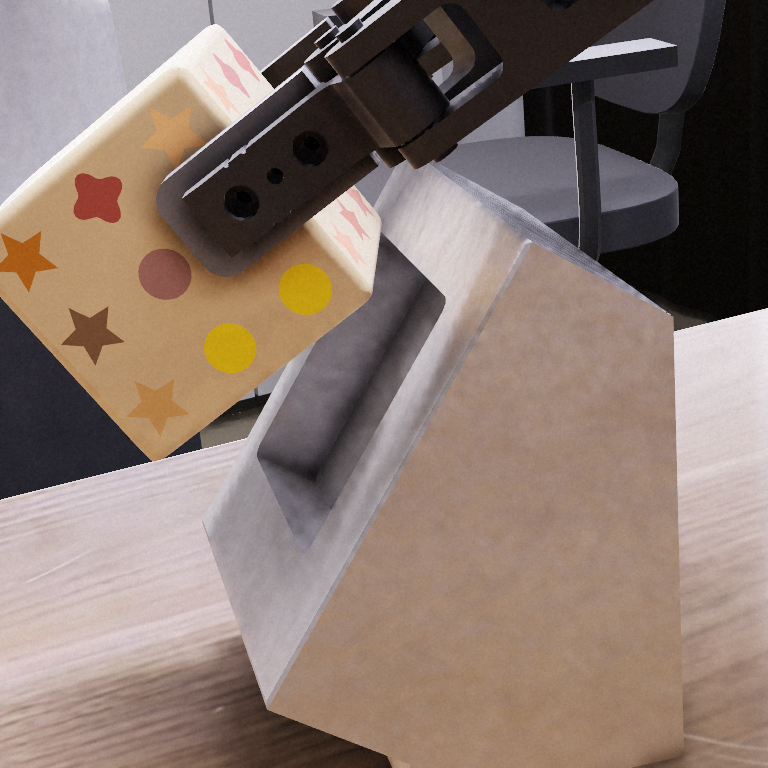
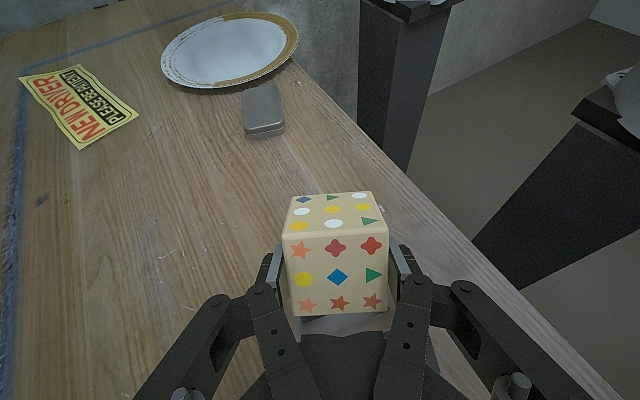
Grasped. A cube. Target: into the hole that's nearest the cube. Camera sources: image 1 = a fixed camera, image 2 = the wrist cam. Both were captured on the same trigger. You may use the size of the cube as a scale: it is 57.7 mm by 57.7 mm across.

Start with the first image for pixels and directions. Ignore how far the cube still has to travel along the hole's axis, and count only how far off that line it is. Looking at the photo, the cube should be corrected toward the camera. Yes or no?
Yes

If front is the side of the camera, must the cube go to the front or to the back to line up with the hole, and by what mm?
To the front, 4.4 mm.

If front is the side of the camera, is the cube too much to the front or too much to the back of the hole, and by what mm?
Too much to the back, 4.4 mm.

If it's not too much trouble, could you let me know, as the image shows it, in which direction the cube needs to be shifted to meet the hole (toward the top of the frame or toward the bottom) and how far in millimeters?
Toward the bottom of the frame, 2.5 mm

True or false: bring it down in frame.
True

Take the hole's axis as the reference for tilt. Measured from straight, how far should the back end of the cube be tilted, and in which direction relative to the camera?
5°, toward the camera

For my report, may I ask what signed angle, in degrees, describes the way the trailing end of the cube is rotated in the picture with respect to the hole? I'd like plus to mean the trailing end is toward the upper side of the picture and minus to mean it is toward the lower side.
+23°

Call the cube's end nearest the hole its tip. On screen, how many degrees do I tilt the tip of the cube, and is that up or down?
23°, up
